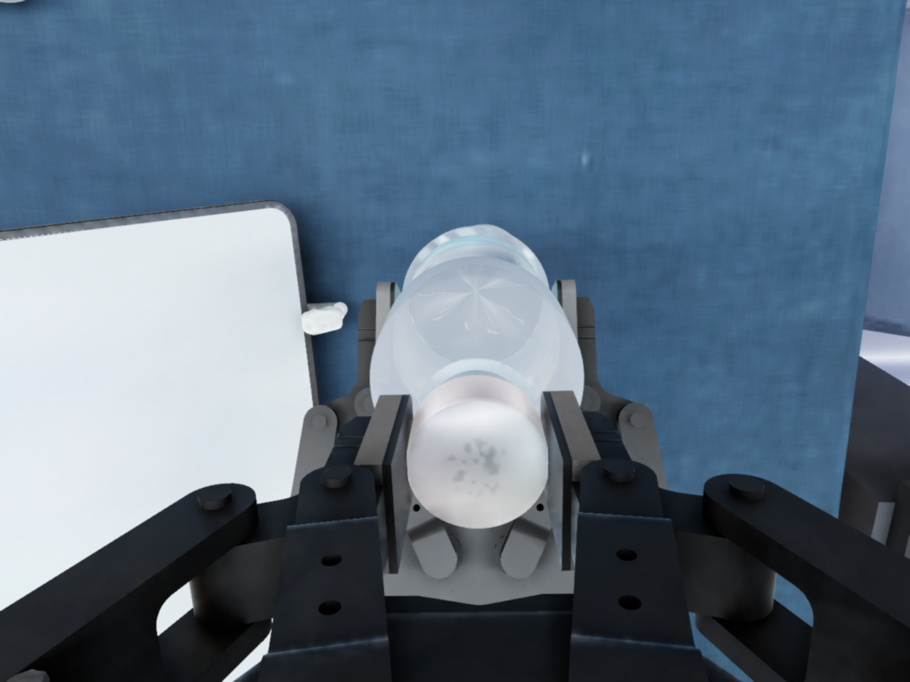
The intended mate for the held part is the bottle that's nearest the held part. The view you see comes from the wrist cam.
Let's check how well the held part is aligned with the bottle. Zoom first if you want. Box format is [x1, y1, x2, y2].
[340, 260, 580, 500]
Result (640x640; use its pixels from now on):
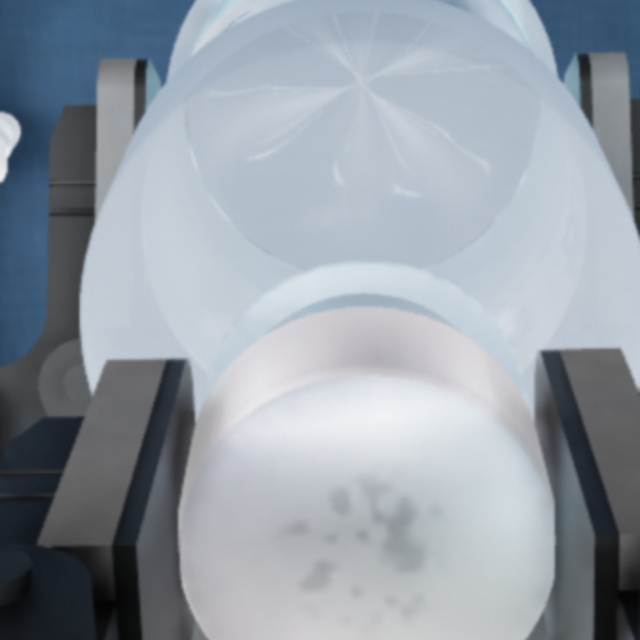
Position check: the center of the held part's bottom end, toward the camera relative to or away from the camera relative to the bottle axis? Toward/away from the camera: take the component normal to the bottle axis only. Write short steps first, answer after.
Leading end at (364, 471), bottle at (364, 418)
Gap along the axis ≈ 17.9 mm
Pushed straight on, it lands at (363, 391)
Its miss has a component of 27.7 px toward the camera
Scale that way ≈ 9.8 px/mm
Offset = 27.7 / 9.8 = 2.8 mm
Final answer: toward
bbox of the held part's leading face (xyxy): [188, 305, 540, 629]
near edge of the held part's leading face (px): (363, 305)
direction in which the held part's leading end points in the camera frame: [0.02, -0.29, 0.96]
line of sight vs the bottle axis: 23 deg
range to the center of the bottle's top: 18.0 cm
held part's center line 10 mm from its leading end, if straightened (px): (365, 524)
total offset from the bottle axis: 2.8 mm
